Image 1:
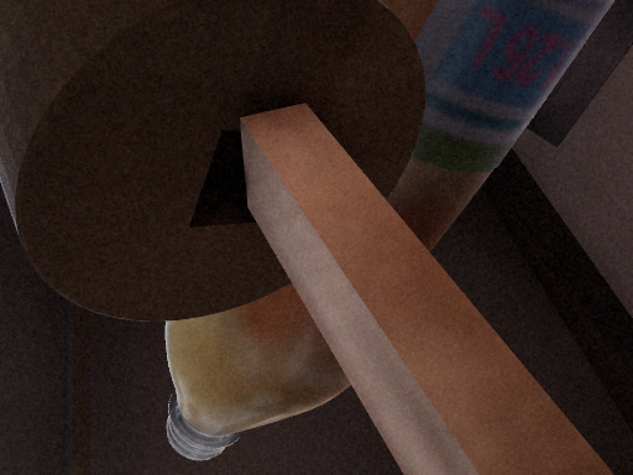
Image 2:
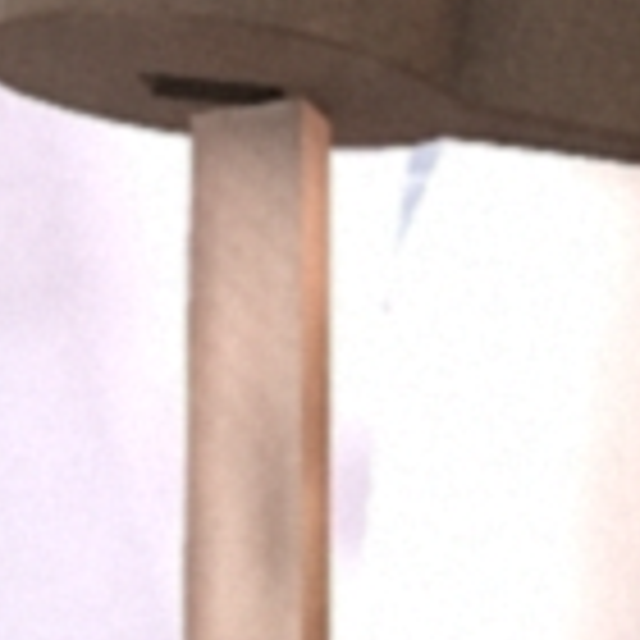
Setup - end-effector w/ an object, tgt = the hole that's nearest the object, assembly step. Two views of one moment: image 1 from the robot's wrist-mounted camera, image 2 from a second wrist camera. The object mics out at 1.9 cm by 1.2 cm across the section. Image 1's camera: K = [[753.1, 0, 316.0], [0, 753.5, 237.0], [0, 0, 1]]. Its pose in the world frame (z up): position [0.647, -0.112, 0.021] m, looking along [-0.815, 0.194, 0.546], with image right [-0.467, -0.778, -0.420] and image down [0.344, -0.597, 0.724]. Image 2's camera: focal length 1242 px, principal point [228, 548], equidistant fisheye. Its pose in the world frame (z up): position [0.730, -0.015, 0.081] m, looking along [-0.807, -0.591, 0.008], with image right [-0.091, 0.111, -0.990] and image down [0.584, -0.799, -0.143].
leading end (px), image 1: [275, 156]
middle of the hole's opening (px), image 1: [242, 179]
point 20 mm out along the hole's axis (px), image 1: [289, 255]
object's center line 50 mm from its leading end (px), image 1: [408, 349]
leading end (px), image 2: [261, 118]
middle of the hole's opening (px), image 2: [214, 91]
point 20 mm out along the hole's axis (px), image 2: [196, 212]
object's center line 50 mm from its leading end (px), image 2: [259, 425]
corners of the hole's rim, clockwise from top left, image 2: [135, 72], [280, 87], [287, 111], [153, 96]
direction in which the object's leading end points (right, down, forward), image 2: [0.01, -1.00, 0.02]
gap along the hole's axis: 3 mm
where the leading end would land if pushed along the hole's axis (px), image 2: [263, 101]
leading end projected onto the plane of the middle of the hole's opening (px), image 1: [268, 146]
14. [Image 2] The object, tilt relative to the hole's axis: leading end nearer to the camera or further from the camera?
further
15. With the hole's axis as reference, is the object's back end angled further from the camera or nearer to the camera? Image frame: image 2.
nearer
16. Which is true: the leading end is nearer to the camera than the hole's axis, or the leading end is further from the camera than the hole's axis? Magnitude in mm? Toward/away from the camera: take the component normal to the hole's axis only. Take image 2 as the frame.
further, 2 mm
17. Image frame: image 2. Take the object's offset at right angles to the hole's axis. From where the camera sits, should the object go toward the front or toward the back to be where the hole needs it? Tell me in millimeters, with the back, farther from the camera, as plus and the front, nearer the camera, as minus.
-2 mm
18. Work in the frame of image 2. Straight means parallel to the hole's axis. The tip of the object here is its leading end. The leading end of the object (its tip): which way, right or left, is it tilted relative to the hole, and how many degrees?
Left, 7°
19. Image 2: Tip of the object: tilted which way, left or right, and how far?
7° to the left
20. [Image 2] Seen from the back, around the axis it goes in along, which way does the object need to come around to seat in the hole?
Clockwise
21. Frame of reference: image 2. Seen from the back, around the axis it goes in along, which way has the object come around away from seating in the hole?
Counterclockwise
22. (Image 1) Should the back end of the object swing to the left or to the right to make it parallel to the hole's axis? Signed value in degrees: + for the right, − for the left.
0
